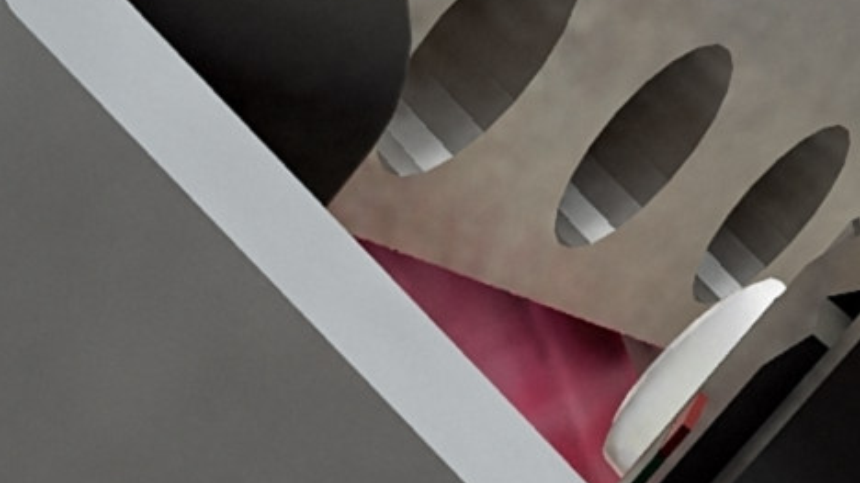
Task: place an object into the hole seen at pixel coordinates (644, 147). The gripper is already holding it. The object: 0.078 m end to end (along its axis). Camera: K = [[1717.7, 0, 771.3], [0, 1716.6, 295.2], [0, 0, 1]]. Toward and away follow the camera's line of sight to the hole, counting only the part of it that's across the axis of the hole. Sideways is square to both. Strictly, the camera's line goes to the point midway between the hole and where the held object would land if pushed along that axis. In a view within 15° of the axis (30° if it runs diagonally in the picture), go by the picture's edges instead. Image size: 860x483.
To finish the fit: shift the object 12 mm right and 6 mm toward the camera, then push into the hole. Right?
No. Tilt the object's rear end 10 deg toward the camera, pivoting on its leading end. Then make that move, and push it straight in.
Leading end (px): (683, 361)
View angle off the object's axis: 68 deg
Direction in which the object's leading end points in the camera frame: [-0.63, -0.68, 0.37]
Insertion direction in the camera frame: [-0.60, -0.61, 0.52]
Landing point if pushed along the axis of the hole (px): (582, 250)
